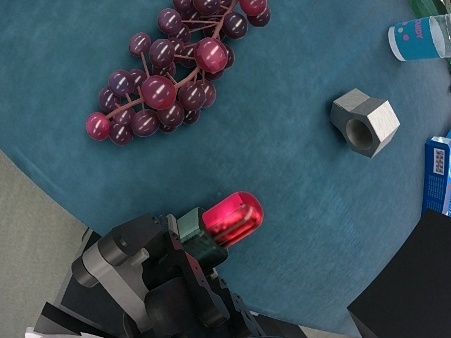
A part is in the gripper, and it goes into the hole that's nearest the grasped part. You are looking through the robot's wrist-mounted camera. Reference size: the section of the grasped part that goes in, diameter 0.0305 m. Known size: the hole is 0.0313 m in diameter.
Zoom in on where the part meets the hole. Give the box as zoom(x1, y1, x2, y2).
zoom(120, 10, 390, 280)
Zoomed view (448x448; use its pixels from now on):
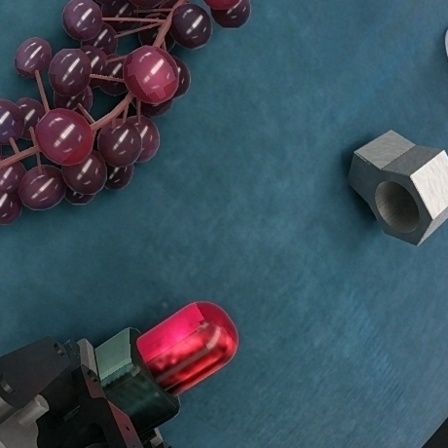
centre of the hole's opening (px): (396, 207)
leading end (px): (230, 318)
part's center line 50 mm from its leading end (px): (136, 380)
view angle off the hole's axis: 49°
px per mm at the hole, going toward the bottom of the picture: 1.8
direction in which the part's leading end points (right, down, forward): [0.82, -0.57, -0.07]
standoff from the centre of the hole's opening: 111.1 mm
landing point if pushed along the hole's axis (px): (395, 200)
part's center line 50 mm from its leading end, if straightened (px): (130, 381)

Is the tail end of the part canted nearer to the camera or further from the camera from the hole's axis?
further

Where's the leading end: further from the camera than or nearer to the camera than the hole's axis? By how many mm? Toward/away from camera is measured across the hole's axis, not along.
nearer, 2.4 mm

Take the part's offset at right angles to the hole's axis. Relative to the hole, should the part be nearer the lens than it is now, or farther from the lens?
Farther

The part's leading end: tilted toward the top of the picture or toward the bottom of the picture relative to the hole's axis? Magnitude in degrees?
up, 1°
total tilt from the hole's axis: 12°
